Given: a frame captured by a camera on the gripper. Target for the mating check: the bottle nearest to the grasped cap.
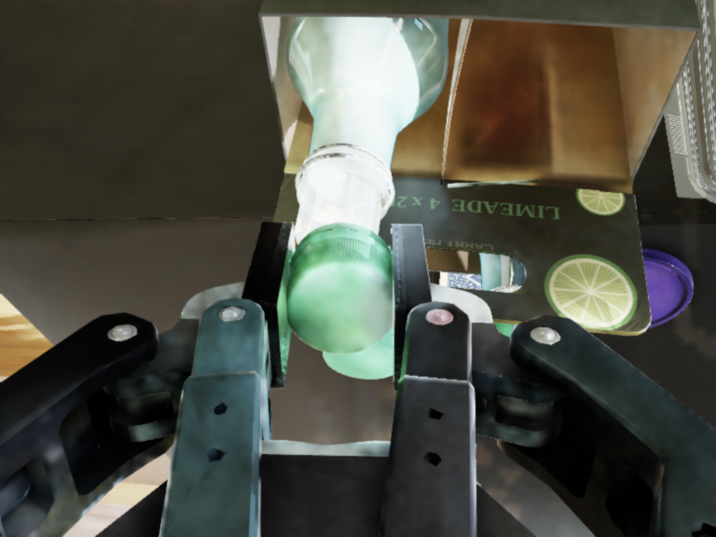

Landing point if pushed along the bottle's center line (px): (346, 245)
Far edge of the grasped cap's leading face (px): (336, 309)
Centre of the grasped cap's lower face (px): (342, 267)
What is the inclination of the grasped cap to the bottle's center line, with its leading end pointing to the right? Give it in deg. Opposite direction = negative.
-2.5
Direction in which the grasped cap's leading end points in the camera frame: [0.02, -0.52, 0.86]
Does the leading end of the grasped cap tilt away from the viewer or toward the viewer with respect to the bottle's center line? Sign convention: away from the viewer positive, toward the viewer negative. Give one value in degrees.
24.5
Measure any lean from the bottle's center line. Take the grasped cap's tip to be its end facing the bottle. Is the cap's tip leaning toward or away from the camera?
It's leaning away from the camera.
